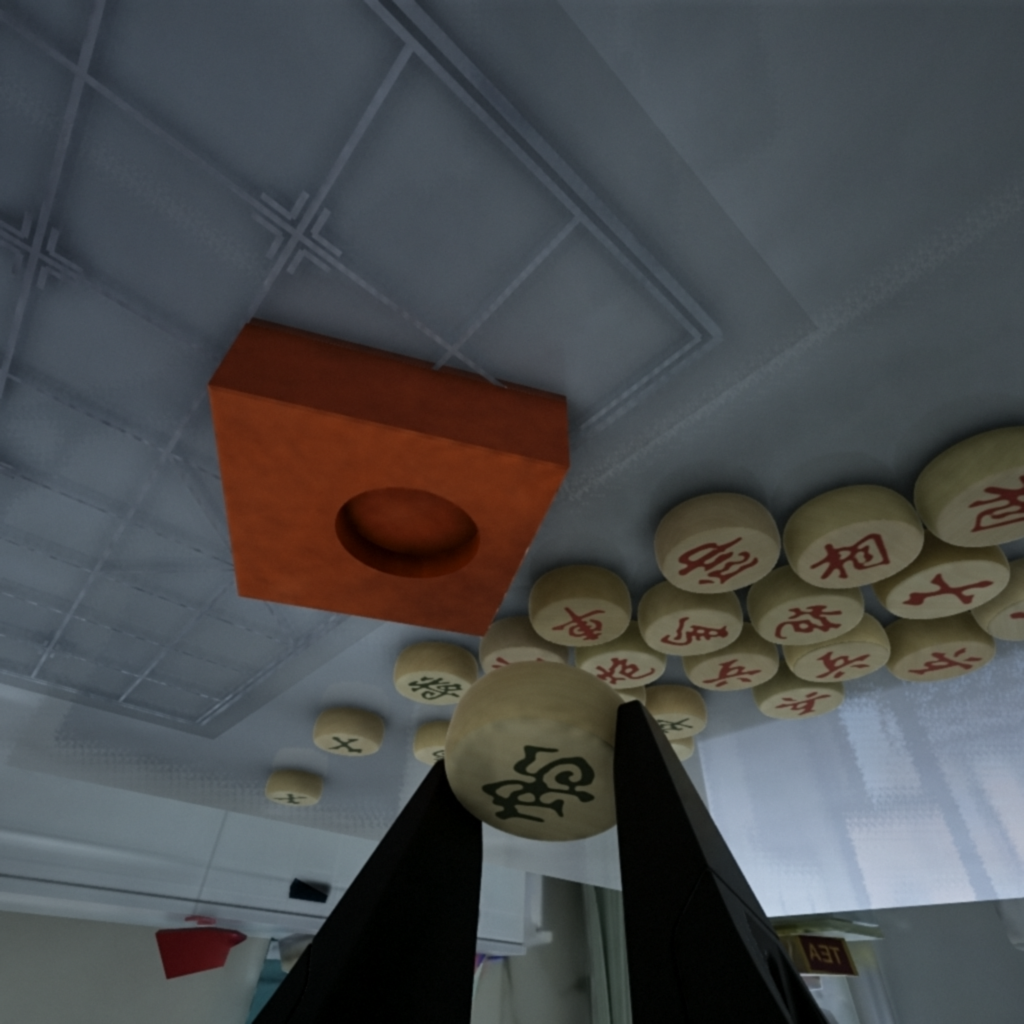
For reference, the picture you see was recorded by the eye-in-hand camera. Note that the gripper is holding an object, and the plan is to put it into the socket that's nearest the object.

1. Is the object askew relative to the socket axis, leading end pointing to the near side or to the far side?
far side
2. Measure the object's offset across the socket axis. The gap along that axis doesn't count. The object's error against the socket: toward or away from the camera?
Toward
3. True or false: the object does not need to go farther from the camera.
False
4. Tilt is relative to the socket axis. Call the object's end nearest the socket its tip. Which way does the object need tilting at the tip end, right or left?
Left
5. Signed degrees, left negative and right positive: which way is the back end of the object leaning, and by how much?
-7.9°
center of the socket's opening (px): (408, 536)
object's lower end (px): (545, 724)
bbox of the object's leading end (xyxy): [458, 657, 636, 783]
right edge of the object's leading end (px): (634, 741)
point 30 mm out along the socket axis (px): (388, 640)
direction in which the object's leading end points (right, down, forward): [0.13, -0.48, 0.87]
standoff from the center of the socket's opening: 49 mm
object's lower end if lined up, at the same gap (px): (372, 725)
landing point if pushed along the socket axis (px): (544, 532)
